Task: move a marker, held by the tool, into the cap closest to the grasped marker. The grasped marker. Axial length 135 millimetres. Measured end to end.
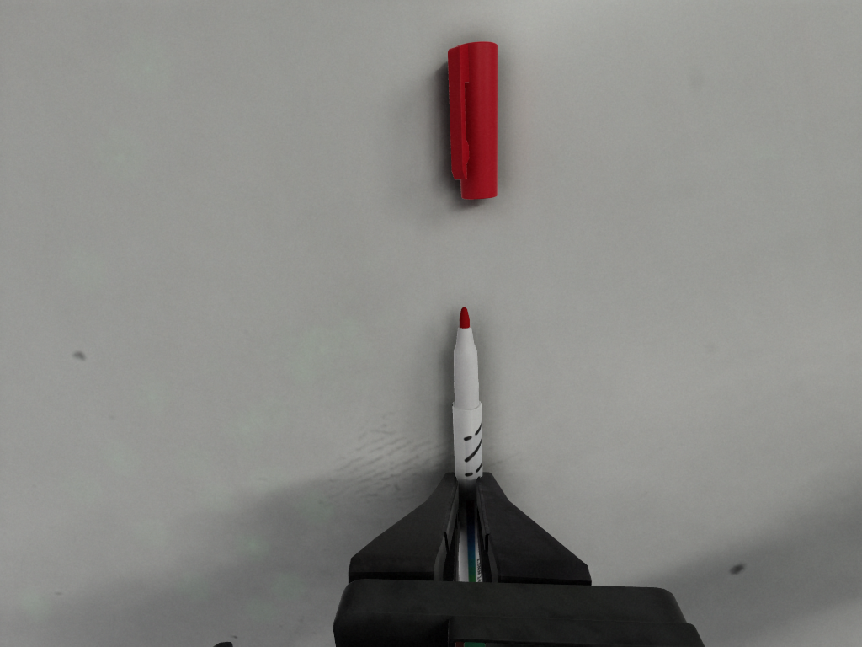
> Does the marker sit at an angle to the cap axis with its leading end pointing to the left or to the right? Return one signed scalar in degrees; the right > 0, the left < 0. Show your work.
Leading end at (464,307)
50 mm back along its center line: (467,440)
If it were straight, that would be at (469,437)
The difference has a component of 1.6 px to the left
At about 2.77 px/mm, that's 1.6 / 2.77 = 0.6 mm
Its back end leans asin(0.6 / 50) = 1° that way, so its leading end points to the right
=> +1

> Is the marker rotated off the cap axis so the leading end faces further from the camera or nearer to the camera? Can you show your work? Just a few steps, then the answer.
Leading end at (464,307)
50 mm back along its center line: (467,440)
If it were straight, that would be at (469,437)
The difference has a component of 3.3 px nearer to the camera
At about 1.64 px/mm, that's 3.3 / 1.64 = 2.0 mm
Its back end leans asin(2.0 / 50) = 2° that way, so its leading end points further from the camera
=> further

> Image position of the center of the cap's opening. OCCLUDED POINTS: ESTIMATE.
(479,197)

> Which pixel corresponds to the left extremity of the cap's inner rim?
(463,198)

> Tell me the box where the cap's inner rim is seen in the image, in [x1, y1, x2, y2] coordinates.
[463, 195, 494, 199]

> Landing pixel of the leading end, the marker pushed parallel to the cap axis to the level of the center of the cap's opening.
(459,199)

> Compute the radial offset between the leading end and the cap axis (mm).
6.5 mm
